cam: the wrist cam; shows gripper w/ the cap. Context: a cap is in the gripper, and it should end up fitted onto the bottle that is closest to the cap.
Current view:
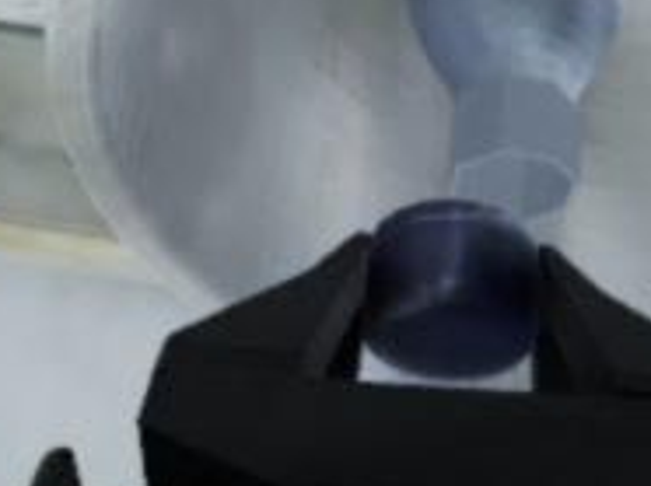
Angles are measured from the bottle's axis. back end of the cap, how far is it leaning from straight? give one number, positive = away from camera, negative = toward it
-6°

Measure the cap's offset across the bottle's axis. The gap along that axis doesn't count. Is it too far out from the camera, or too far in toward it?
Too far in toward the camera, 8.0 mm.

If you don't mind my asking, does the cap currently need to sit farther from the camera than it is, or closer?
farther

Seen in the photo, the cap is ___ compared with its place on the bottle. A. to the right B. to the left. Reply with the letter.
B

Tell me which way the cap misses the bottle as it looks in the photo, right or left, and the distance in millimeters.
Left, 12.3 millimeters
